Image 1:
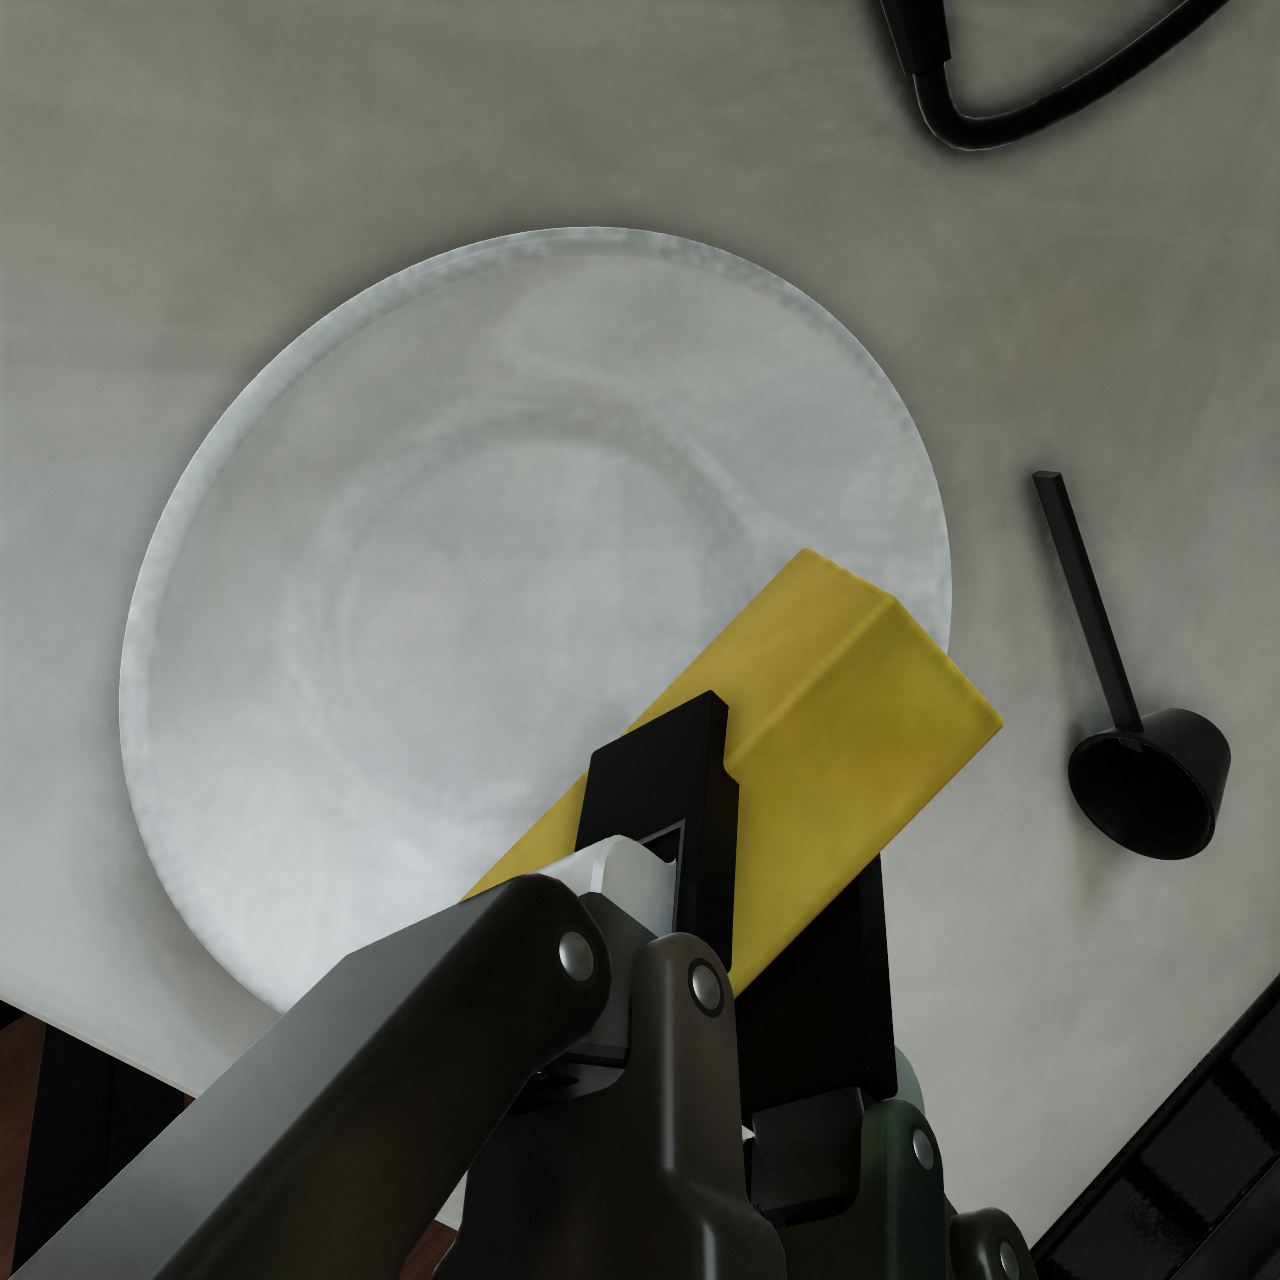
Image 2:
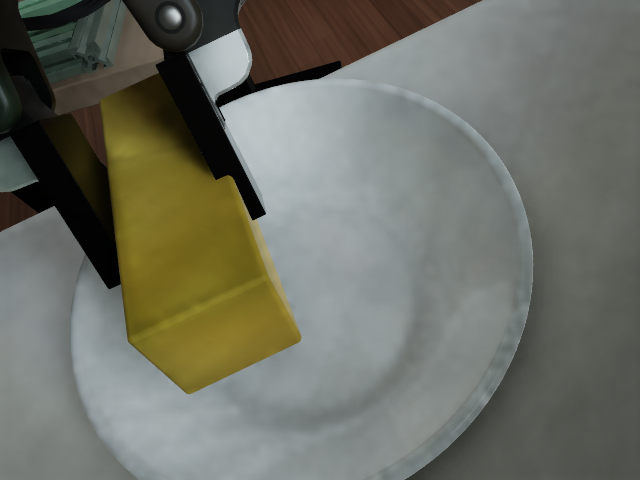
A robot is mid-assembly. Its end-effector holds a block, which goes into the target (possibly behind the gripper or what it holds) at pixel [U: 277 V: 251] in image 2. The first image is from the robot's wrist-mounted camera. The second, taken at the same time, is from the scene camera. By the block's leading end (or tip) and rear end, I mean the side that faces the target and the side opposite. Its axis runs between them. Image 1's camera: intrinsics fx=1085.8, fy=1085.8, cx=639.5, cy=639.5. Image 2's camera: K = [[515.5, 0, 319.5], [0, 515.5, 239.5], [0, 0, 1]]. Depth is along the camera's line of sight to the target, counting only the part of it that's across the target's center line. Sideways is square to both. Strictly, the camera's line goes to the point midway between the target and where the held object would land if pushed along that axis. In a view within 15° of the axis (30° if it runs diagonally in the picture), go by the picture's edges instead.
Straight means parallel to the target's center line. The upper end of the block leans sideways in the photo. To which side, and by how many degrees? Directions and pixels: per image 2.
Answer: Right, 3°

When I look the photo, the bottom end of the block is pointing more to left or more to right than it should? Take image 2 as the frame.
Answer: left

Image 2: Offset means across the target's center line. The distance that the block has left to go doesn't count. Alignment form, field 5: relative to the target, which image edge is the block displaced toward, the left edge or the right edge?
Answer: Left edge

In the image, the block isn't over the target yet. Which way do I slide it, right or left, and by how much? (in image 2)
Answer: Right, 13 mm

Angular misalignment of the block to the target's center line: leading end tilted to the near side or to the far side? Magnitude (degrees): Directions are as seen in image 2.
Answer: 3 deg to the near side

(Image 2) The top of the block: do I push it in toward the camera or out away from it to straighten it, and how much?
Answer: In toward the camera, 3 degrees
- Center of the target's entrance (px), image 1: (600,691)
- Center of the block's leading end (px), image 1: (667,799)
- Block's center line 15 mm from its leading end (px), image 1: (702,849)
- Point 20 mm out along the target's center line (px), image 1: (650,742)
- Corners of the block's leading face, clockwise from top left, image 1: (805,540), (910,659), (540,1036), (407,949)
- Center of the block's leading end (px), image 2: (208,238)
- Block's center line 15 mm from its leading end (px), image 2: (183,203)
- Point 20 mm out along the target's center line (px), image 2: (250,213)
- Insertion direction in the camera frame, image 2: [0.27, 0.51, 0.81]
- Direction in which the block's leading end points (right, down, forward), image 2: [0.25, 0.58, 0.78]
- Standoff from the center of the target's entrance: 13 mm
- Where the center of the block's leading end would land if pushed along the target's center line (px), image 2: (228,260)
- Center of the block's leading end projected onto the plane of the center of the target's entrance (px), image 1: (636,765)
